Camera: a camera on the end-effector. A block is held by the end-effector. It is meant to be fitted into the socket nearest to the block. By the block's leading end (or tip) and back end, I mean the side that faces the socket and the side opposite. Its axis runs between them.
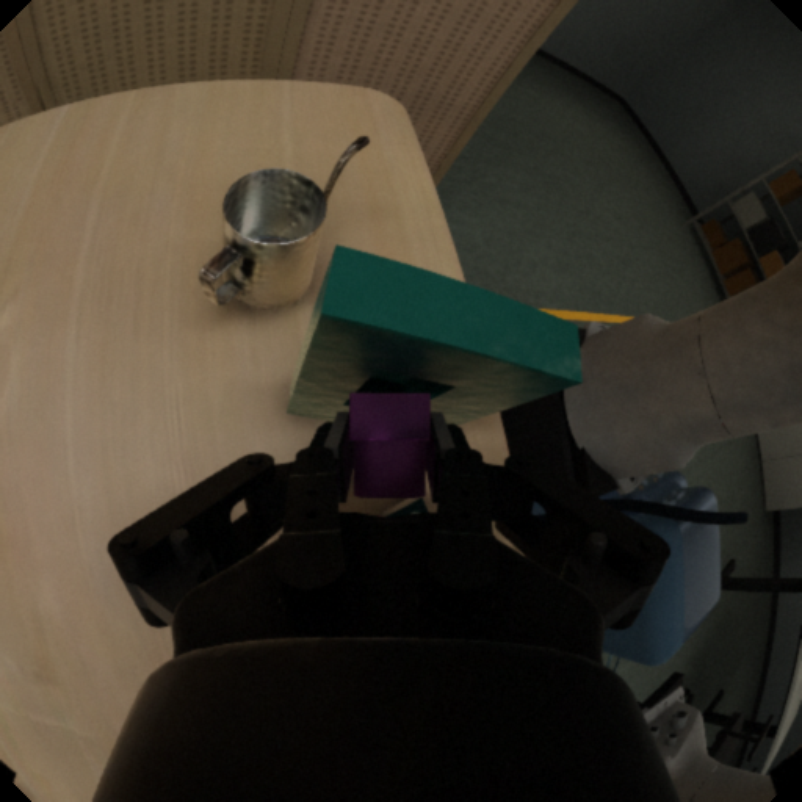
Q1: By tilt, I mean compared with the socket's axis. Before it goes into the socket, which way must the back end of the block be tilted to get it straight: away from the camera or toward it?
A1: The back end must be tilted 5.3° toward the camera.

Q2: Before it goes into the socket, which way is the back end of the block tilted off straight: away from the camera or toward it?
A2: The back end is tilted 5.3° away from the camera.

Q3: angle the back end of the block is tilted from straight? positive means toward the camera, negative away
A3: -5.3°

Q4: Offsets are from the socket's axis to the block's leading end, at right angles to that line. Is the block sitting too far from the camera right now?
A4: No

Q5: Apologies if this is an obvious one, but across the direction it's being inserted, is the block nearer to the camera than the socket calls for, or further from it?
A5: nearer

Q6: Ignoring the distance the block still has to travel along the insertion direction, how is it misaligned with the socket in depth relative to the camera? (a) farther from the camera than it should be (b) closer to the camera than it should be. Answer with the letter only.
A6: b

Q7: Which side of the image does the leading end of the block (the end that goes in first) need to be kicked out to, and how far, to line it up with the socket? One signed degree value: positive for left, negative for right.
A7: -5.6°

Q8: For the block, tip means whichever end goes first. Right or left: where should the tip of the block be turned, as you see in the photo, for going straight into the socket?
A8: right
